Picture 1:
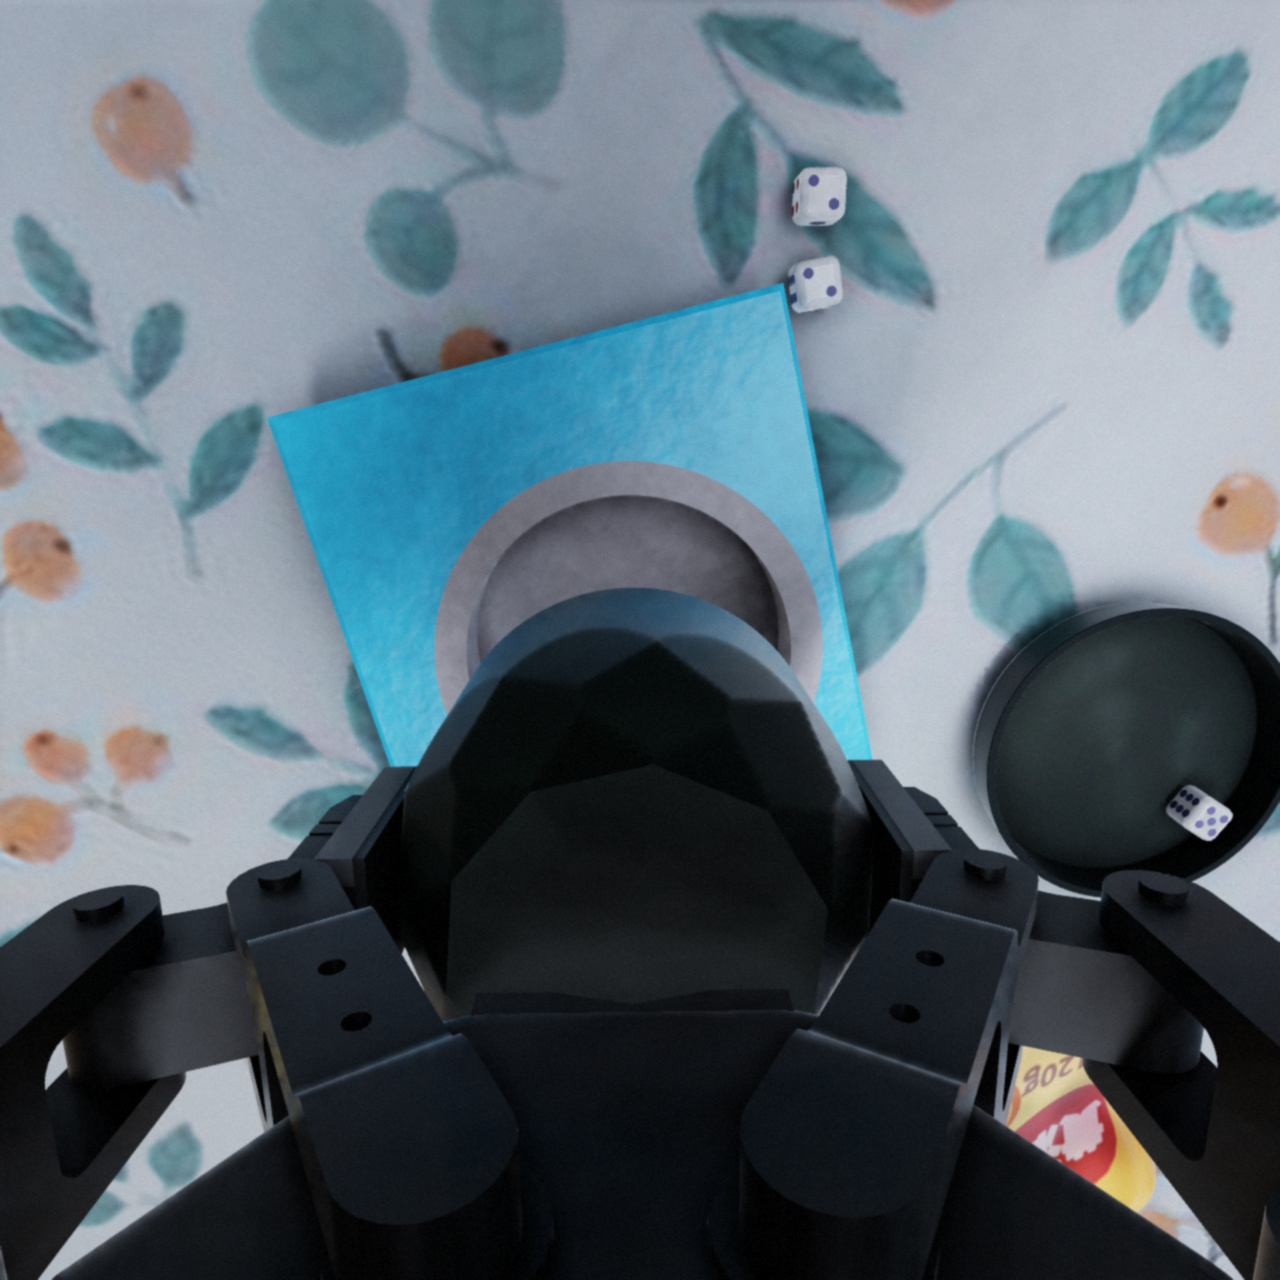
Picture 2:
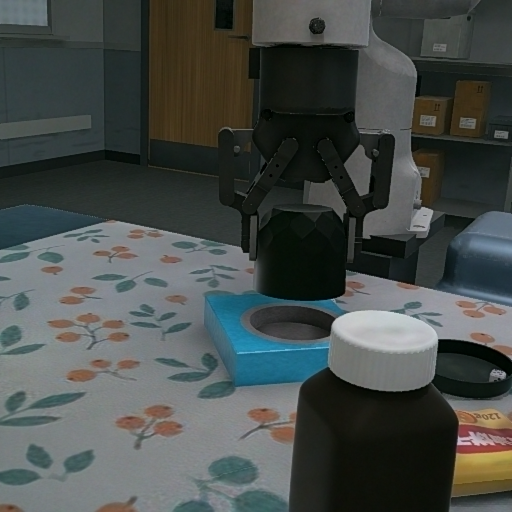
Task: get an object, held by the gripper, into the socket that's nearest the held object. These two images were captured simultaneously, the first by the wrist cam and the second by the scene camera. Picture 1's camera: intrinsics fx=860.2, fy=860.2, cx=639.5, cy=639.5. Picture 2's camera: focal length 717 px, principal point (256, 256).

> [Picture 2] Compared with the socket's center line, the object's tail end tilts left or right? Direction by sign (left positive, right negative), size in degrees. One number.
+1.4
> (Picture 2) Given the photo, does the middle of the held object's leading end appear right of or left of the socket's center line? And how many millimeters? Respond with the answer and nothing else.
1.7 mm right
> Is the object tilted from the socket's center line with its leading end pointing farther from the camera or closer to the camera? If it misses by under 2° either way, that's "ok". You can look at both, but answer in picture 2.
Closer
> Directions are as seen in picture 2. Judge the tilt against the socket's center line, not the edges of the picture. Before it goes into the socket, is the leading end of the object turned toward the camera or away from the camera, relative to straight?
toward
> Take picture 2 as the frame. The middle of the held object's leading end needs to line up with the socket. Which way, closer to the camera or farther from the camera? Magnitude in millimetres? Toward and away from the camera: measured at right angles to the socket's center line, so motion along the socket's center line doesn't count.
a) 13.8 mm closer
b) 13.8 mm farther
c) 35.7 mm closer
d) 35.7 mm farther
b
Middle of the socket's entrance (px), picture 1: (629, 658)
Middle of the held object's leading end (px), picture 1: (634, 774)
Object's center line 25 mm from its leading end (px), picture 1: (634, 822)
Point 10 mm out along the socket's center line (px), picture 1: (630, 671)
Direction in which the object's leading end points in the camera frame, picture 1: [-0.01, -0.18, 0.98]
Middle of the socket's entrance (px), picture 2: (294, 321)
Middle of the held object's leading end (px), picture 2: (298, 288)
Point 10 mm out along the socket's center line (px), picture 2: (295, 311)
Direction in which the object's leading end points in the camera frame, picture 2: [-0.03, 0.98, 0.21]
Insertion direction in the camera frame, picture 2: [-0.05, 0.95, 0.29]
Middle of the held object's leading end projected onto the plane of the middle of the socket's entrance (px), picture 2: (296, 328)
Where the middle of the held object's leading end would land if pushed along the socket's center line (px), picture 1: (631, 713)
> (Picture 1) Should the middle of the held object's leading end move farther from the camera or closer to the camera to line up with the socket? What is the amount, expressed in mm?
13.9 mm closer
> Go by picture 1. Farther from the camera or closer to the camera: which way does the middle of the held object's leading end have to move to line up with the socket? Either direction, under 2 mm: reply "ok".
Closer
